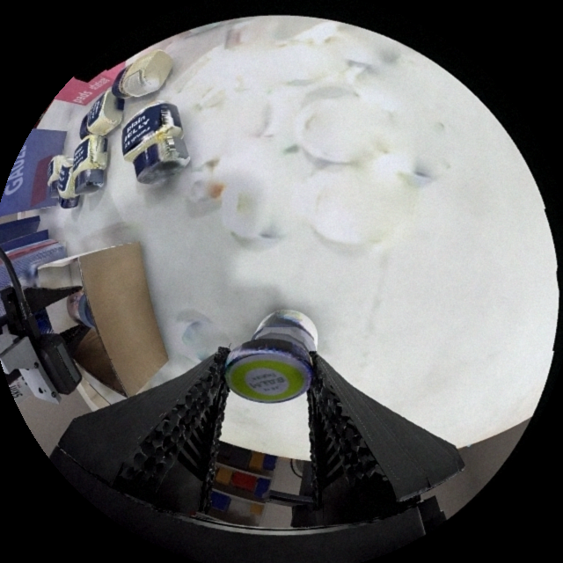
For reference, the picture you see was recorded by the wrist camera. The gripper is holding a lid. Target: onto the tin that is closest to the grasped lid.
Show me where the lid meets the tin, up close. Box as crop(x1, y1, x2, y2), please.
crop(180, 280, 360, 460)
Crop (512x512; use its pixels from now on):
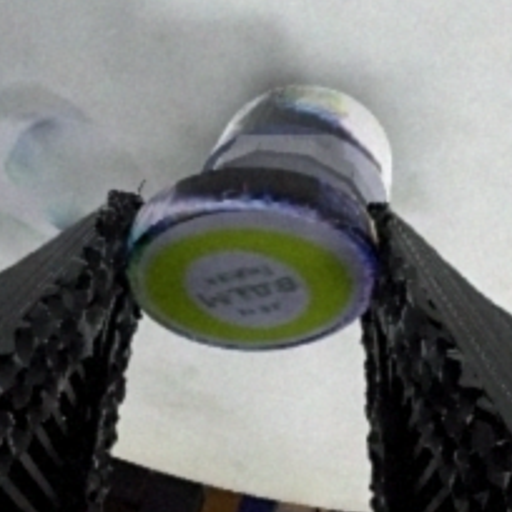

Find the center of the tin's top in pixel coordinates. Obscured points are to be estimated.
[283, 226]

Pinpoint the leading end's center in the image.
[251, 257]

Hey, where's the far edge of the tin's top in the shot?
[262, 284]

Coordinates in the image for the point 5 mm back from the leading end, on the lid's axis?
[249, 281]

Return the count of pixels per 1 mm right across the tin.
5.2

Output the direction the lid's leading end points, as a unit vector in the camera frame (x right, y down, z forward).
[0.00, -0.42, 0.91]

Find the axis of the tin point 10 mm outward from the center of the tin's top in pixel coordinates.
[272, 260]

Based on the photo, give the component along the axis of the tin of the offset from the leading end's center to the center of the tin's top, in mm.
17

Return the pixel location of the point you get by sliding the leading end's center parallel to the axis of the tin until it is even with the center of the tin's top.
[273, 198]

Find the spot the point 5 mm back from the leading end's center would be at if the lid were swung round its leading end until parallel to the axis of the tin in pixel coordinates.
[243, 278]

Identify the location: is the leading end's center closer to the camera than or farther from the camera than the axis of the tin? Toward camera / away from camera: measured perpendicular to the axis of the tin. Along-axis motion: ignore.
Closer

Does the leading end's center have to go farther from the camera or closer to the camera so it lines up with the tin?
Farther

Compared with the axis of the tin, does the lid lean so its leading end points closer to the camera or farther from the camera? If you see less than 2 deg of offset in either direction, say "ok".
Closer

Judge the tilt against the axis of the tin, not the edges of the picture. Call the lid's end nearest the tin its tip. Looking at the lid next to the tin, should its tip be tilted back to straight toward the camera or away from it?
Its tip should be tilted back away from the camera.

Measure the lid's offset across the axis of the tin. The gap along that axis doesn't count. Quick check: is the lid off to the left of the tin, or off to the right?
It's off to the left.

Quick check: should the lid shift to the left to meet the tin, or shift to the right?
It should shift to the right.

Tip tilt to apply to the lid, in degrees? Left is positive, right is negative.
-12.1°
